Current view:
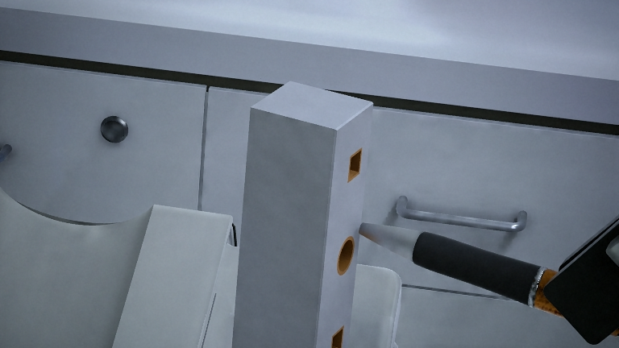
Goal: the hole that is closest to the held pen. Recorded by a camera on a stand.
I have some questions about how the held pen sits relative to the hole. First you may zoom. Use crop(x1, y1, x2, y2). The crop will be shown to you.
crop(300, 140, 460, 300)
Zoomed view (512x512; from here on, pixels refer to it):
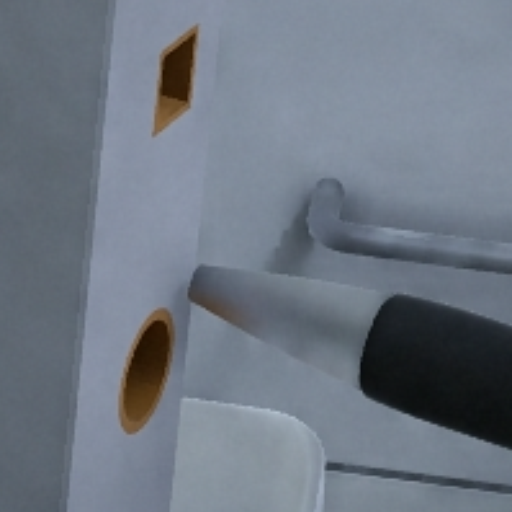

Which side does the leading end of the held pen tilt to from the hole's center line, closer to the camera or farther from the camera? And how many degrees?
4 degrees closer

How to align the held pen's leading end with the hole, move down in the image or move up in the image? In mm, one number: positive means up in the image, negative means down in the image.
-9.0

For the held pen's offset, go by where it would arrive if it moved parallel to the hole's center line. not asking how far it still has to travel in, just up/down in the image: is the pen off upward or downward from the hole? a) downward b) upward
b

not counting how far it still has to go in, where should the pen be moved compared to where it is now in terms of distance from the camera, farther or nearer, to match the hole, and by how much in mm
nearer, 2.3 mm

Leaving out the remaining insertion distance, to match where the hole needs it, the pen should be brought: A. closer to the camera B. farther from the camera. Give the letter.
A

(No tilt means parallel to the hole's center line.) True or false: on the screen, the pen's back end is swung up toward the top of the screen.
False
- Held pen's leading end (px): [195, 282]
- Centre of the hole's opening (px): [146, 371]
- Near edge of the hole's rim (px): [128, 366]
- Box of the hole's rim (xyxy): [123, 319, 169, 422]
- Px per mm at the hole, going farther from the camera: 3.7
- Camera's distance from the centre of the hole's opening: 60.0 cm
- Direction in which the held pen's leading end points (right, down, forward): [-0.90, -0.30, 0.31]
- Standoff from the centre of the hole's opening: 1.4 mm
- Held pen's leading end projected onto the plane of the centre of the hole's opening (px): [181, 278]
